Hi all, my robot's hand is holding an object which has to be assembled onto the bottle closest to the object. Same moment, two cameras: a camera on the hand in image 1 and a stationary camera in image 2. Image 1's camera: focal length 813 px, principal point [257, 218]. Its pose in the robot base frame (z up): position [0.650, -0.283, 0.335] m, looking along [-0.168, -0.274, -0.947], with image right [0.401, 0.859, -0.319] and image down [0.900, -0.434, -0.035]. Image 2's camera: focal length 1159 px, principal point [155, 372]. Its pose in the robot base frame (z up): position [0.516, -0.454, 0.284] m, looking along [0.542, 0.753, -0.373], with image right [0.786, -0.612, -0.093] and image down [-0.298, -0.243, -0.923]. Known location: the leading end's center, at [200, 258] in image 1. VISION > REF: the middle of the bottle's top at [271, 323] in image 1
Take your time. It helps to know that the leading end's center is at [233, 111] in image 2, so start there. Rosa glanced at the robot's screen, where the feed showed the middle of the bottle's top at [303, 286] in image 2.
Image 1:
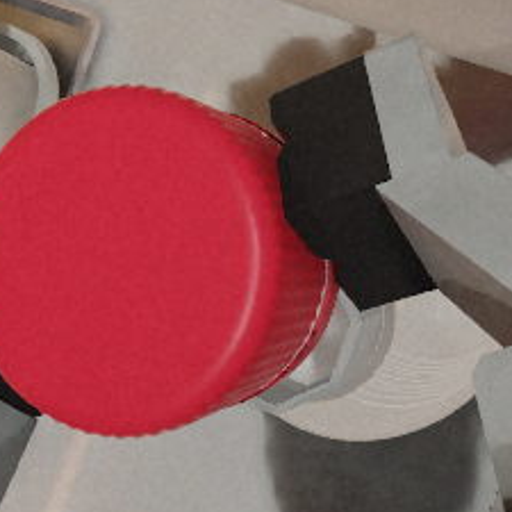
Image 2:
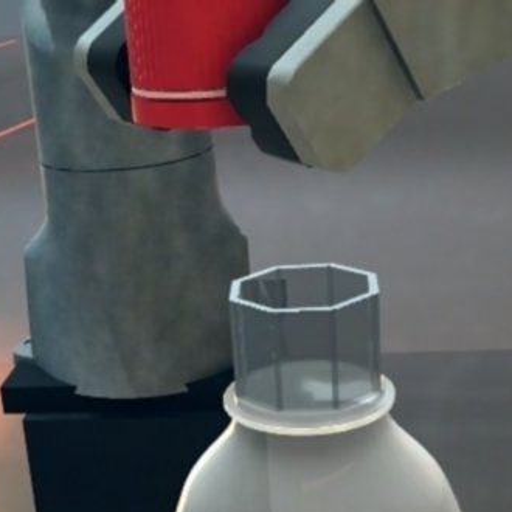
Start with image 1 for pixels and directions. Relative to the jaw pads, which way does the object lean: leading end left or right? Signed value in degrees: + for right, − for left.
-2
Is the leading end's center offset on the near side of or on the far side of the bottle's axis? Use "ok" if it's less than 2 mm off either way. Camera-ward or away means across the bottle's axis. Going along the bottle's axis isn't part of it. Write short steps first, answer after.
Image 1: leading end at [200, 258], bottle at [271, 323]
Image 2: leading end at [233, 111], bottle at [303, 286]
Let g be the gap along the axis, d the offset away from image 1's camera, and s the offset downward in image 1
s ≈ -9.3 mm
In image 1 it looks 5.5 mm out along the axis: 0.31 g + 0.94 d + 0.12 s = 5.5
In image 2 it looks 28.1 mm out along the axis: 0.95 g - 0.28 d + 0.15 s = 28.1
Solving: g = 30.2 mm, d = -2.9 mm
So: Near side
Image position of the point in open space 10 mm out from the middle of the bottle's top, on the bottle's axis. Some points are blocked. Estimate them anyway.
[248, 329]
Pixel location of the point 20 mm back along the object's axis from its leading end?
[112, 259]
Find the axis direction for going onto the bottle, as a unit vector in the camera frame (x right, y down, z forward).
[0.32, 0.03, 0.95]
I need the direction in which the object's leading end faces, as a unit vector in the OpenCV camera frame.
[0.31, 0.04, 0.95]
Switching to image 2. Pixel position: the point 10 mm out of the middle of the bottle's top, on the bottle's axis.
[300, 228]
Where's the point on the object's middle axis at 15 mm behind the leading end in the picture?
[225, 12]
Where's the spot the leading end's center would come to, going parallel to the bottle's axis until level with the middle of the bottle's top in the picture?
[245, 293]
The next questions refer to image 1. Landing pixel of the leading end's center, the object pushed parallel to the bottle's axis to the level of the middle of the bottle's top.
[281, 256]
